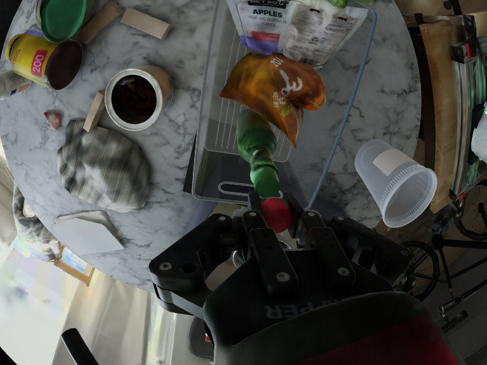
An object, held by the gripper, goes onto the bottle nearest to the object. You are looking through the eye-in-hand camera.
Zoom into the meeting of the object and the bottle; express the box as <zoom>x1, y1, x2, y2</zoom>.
<zoom>220, 160, 320, 260</zoom>
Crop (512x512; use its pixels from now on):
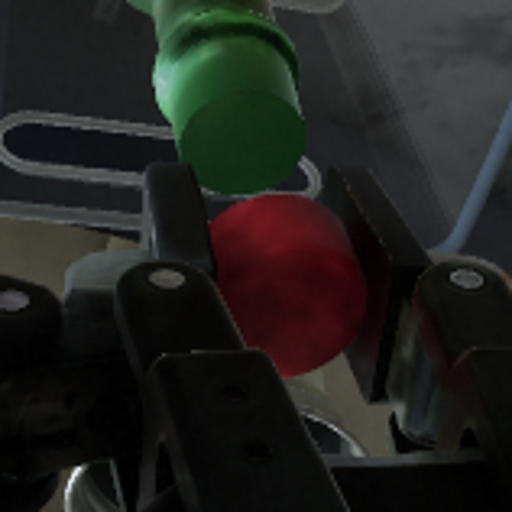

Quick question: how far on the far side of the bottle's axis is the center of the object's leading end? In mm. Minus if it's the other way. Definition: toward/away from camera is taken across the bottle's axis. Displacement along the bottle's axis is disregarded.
4.7

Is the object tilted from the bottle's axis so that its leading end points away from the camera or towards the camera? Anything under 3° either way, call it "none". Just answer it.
away

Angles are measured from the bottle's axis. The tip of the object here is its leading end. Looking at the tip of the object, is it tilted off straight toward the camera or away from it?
Away

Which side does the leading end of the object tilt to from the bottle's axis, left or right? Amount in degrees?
left, 3°

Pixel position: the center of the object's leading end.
(269,261)

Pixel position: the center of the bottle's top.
(242,145)

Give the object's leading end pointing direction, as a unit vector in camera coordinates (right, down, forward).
[-0.06, -0.46, 0.88]

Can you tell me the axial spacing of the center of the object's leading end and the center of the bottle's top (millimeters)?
23.0 mm

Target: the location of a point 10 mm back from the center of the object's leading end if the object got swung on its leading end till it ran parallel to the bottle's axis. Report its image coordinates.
(280,308)

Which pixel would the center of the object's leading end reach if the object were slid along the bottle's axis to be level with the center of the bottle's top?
(248,167)
